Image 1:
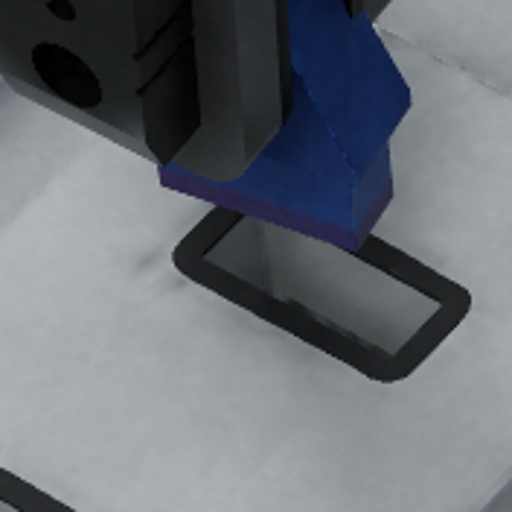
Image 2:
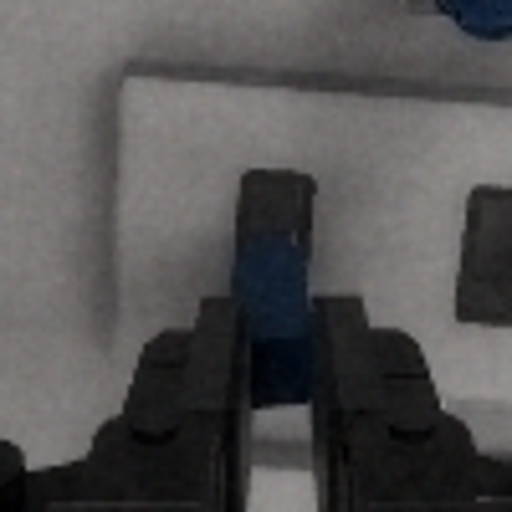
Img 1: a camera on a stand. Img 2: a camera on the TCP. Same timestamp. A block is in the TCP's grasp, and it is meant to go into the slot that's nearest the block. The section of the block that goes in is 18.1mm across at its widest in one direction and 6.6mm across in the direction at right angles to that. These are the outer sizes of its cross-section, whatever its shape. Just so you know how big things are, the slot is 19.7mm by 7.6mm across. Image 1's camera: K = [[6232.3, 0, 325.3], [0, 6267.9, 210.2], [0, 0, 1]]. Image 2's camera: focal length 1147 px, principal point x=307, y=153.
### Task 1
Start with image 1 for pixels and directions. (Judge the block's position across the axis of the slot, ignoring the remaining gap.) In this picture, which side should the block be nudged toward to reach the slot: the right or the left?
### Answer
It should be nudged toward the right.
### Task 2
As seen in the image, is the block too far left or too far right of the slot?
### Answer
Too far left
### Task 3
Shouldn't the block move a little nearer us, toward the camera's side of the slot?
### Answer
Yes
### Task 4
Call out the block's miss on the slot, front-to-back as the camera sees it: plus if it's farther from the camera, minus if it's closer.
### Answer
+2 mm
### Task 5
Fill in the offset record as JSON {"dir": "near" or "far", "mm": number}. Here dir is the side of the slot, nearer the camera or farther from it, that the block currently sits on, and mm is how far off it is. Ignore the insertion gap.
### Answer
{"dir": "far", "mm": 2}
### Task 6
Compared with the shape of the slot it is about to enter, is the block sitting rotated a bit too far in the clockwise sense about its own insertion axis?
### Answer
No
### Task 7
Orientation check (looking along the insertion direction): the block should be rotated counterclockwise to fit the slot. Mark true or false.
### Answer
False
